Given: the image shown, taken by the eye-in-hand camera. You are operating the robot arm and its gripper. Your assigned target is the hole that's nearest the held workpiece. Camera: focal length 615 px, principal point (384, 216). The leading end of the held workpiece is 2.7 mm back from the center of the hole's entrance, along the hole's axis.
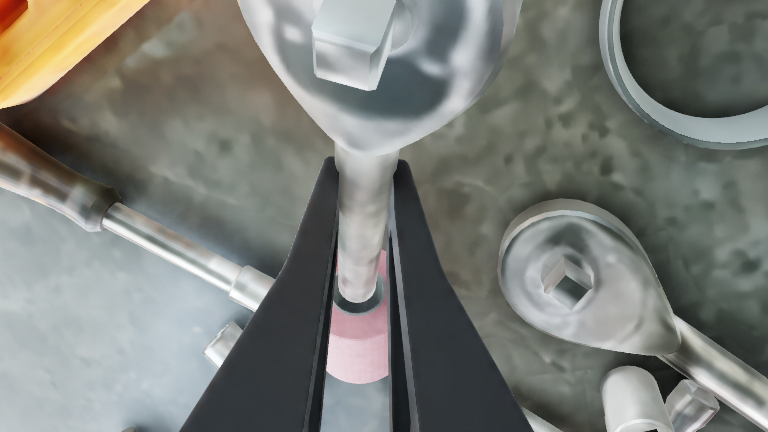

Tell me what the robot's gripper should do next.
Swing the held workpiece's back end 3° left and 10° farther from the camera, pivoting on its leading end. Then slide it straight in.
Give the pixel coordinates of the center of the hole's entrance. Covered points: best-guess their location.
(357, 289)
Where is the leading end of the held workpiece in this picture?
(356, 286)
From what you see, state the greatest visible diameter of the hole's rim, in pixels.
53 px
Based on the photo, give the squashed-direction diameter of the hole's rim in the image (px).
46 px
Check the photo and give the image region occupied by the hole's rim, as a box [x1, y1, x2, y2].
[331, 266, 383, 313]
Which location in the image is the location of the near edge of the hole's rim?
(358, 313)
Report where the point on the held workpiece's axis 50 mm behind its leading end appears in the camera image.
(361, 224)
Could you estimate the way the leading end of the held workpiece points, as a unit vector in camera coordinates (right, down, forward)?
[-0.07, 0.43, 0.90]
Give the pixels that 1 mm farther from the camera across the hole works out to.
2.6
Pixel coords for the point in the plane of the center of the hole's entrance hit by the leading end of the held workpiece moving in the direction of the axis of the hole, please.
(357, 290)
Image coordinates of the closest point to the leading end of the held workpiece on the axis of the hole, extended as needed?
(356, 285)
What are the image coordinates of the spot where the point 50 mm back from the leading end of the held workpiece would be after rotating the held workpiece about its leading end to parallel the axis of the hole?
(350, 196)
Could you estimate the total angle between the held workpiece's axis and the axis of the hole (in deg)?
10°
